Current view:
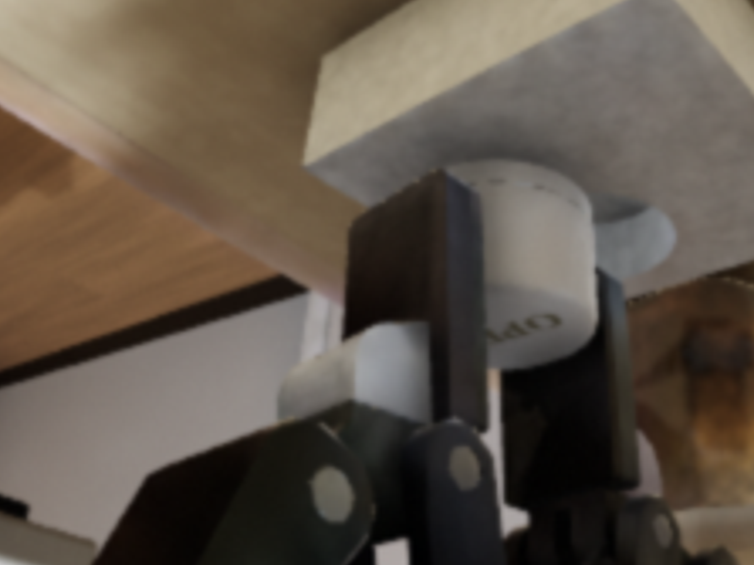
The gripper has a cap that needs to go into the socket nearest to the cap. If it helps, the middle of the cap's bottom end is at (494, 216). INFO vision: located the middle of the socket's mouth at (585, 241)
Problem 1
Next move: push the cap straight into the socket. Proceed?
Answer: No. Swing the cap's rear end 3 deg left, pivoting on its leading end. Shift the cap 15 mm right and 13 mm away from the camera. Then push it straight in.

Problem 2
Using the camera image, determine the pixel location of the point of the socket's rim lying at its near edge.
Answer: (589, 192)

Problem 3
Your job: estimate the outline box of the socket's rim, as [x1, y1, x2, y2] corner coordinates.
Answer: [494, 192, 675, 283]

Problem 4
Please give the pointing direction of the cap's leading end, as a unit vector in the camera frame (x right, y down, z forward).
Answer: [0.00, -0.85, 0.52]

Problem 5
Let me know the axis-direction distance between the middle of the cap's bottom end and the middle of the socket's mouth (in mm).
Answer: 3 mm

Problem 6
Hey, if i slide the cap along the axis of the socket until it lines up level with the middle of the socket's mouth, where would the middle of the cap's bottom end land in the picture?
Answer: (495, 201)

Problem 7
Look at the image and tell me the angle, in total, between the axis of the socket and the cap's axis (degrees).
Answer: 4 deg
